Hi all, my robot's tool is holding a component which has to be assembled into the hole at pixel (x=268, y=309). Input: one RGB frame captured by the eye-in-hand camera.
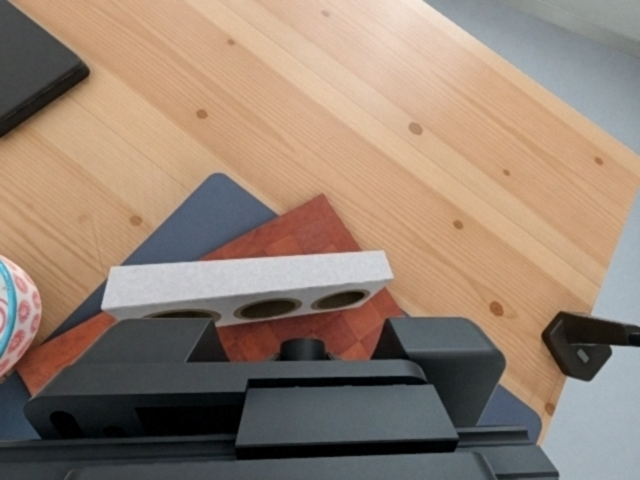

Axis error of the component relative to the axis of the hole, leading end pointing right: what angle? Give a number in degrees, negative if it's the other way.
10
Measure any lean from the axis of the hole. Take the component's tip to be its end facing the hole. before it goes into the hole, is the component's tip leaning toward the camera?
no
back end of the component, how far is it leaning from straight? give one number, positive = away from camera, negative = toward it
-8°
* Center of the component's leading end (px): [303, 344]
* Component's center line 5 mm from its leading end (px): [303, 353]
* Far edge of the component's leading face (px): [302, 351]
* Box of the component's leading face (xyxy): [280, 337, 325, 351]
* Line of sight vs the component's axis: 74 degrees
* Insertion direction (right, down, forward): [-0.20, -0.85, 0.49]
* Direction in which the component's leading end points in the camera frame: [-0.03, -0.78, 0.63]
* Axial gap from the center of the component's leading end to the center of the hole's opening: 23.2 mm
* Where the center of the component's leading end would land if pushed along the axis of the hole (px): [297, 308]
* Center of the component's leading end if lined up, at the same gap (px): [272, 348]
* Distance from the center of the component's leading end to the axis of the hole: 20.2 mm
